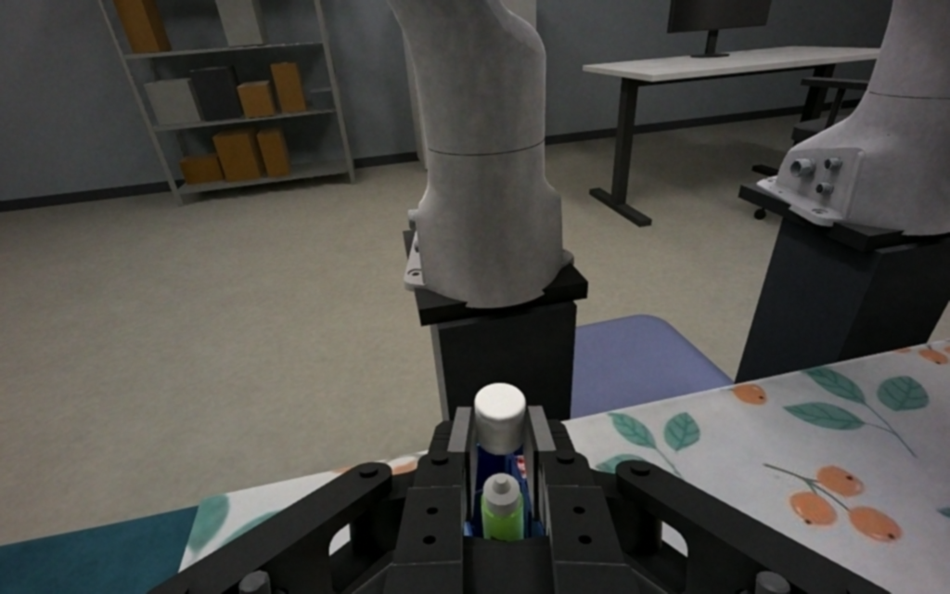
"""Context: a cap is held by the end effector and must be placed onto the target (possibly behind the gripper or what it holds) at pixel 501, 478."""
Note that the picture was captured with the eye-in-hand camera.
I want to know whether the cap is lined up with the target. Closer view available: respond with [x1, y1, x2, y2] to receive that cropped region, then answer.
[430, 370, 590, 530]
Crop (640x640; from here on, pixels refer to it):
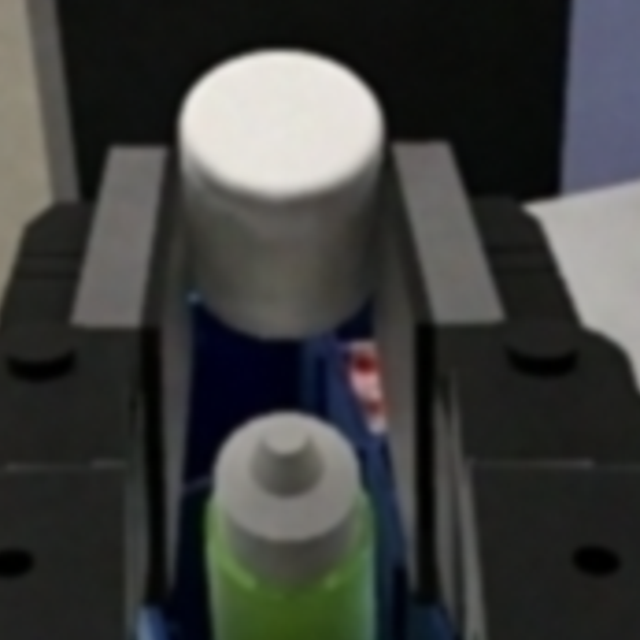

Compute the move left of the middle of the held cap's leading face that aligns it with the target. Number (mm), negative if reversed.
0.5

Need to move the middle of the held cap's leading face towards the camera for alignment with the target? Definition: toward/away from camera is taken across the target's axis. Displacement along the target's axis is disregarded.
No

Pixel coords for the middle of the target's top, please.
[285, 434]

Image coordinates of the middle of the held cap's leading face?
[282, 262]

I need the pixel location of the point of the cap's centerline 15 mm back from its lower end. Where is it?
[281, 144]

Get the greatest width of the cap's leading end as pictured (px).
191 px

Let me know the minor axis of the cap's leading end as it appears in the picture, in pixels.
150 px

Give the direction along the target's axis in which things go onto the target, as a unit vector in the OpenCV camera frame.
[0.06, 0.86, 0.51]

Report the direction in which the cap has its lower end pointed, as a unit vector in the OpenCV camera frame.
[0.04, 0.85, 0.52]

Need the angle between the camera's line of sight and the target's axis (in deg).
38°

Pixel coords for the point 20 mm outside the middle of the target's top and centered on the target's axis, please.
[278, 298]

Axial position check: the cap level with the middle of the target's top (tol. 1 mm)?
No

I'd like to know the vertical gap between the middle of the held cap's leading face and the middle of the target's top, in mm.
29.0 mm

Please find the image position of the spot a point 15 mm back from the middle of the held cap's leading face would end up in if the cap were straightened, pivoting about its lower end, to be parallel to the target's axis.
[276, 142]
